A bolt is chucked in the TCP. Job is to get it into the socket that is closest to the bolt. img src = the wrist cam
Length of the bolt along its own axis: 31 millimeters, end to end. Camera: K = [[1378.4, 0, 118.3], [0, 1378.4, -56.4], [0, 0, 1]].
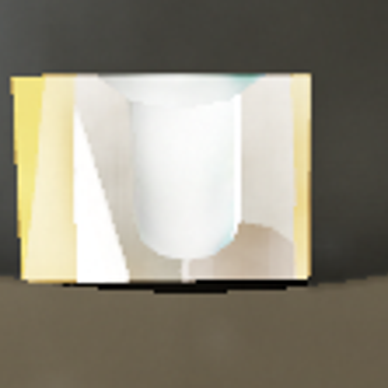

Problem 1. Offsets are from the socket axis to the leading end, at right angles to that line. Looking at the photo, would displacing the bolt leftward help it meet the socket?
No

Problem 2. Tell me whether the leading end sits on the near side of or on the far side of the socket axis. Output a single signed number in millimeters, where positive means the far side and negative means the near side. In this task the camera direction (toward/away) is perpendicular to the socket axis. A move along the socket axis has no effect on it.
5.0

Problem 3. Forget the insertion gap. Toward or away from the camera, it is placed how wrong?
Too far away from the camera

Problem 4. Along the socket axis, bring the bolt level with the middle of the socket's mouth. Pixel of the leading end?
(187, 232)

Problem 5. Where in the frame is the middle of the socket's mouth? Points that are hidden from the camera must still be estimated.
(242, 269)

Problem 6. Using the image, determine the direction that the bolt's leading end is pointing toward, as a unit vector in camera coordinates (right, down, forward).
[0.05, 0.81, 0.59]

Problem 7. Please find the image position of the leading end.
(186, 219)

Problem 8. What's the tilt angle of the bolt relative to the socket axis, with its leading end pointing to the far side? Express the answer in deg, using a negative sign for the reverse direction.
-2

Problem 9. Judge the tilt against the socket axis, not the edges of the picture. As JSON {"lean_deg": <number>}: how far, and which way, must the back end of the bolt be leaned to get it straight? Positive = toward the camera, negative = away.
{"lean_deg": 2}

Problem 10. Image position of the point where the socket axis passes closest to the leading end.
(242, 256)
